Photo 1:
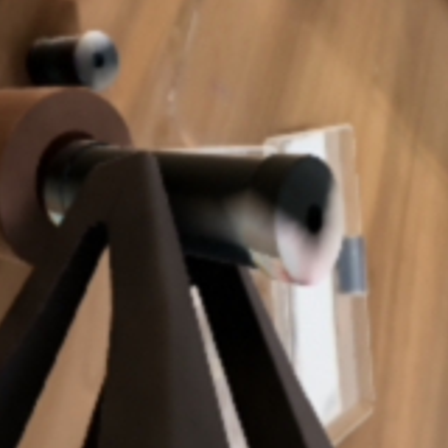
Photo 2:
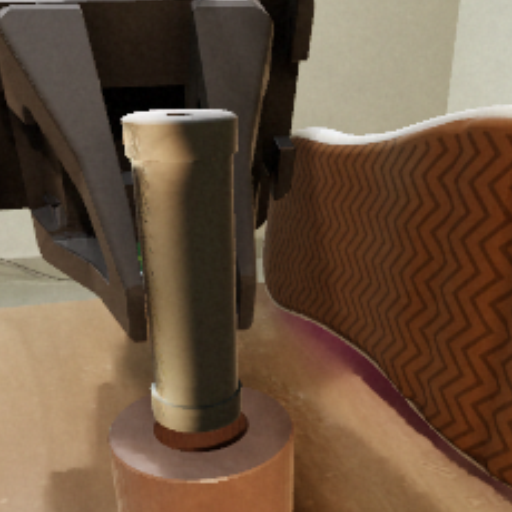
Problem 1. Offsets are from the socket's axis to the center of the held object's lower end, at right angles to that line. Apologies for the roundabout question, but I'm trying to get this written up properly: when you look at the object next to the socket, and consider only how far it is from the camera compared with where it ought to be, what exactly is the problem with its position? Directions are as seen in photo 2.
It's too far from the camera
